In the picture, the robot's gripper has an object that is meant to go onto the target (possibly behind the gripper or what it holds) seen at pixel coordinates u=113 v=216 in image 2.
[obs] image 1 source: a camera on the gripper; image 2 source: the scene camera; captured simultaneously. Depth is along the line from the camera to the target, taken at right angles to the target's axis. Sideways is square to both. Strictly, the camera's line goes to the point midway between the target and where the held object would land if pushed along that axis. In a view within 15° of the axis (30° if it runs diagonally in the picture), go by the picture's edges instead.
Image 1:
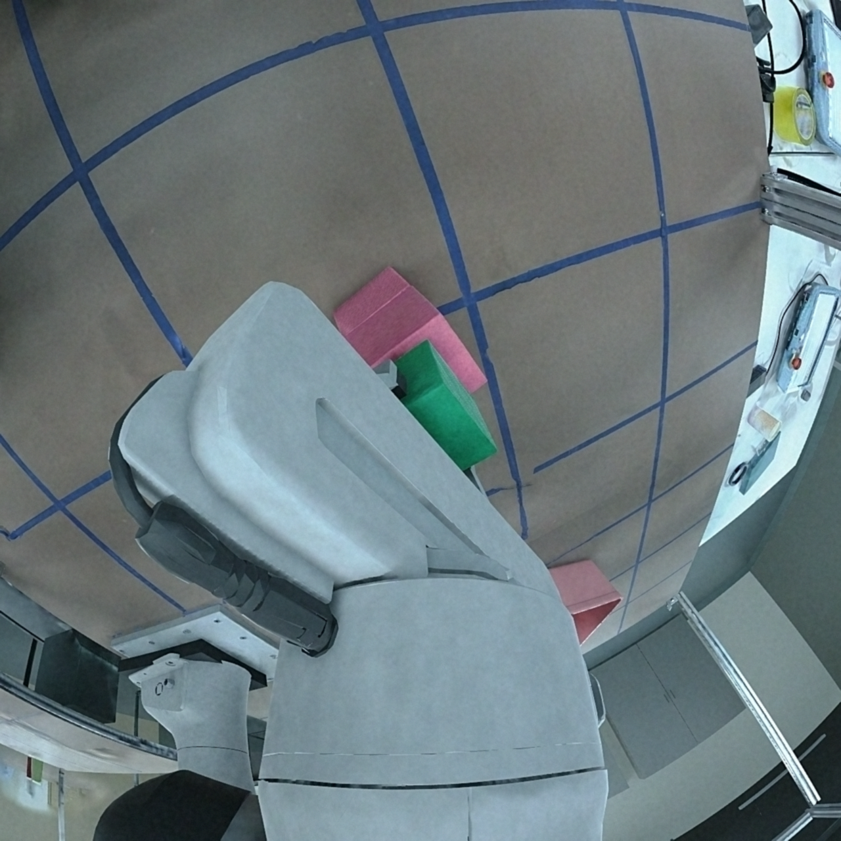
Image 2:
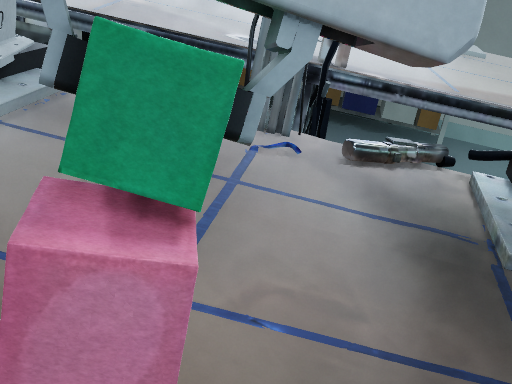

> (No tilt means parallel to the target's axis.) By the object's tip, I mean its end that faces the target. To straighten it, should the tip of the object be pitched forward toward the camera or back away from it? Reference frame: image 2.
The tip should be pitched back away from the camera.

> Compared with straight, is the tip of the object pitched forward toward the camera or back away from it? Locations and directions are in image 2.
The tip is pitched forward toward the camera.

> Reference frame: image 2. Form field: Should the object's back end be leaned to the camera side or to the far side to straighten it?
The back end should be leaned 7.5° to the camera side.

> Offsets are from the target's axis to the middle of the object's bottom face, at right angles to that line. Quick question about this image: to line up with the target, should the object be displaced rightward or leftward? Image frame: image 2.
It should be displaced leftward.

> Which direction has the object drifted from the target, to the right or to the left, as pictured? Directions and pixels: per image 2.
It has drifted to the right.

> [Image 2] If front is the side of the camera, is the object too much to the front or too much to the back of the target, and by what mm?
Too much to the back, 10.1 mm.

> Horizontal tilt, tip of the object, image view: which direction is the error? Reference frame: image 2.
Left
